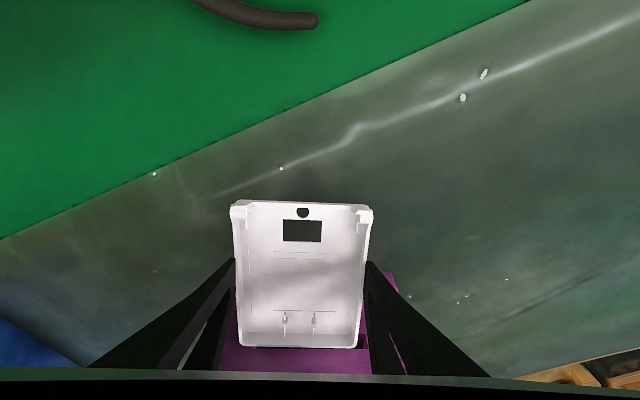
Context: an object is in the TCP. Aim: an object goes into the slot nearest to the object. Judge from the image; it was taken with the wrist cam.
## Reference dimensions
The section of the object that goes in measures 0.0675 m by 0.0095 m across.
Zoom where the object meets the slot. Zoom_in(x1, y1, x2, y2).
zoom_in(170, 150, 400, 380)
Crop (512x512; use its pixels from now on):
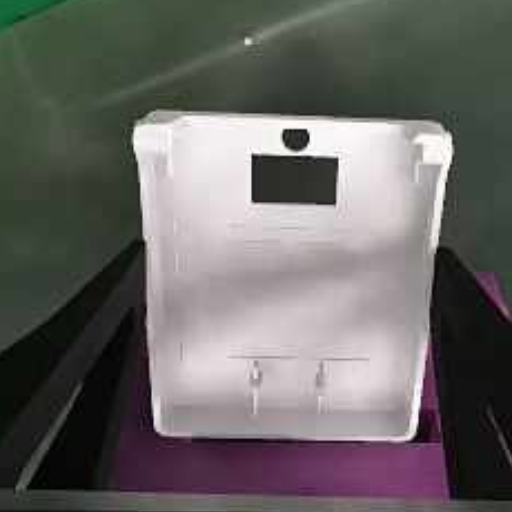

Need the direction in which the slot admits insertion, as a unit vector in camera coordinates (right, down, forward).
[-0.03, 0.91, 0.42]

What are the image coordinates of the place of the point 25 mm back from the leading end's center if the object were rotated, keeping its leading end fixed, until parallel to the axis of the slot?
(286, 356)

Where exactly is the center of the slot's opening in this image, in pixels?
(312, 424)

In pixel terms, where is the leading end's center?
(286, 425)

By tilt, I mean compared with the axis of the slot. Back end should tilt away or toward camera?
toward

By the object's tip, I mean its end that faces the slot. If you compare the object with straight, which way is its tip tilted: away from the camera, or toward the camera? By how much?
Toward the camera, 5 degrees

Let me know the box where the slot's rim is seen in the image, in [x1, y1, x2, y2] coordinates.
[180, 407, 442, 442]

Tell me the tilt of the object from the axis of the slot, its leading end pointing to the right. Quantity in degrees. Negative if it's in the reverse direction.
-1

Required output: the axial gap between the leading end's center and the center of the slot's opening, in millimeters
0.9

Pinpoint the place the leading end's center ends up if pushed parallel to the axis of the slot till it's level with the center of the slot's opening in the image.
(286, 427)

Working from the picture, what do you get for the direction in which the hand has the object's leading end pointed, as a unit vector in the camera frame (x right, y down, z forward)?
[-0.05, 0.94, 0.35]

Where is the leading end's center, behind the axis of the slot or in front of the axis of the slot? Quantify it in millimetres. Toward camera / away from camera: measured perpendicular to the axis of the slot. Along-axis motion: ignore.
0.7 mm in front

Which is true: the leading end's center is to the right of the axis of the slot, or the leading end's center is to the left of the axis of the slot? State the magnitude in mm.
6.9 mm left
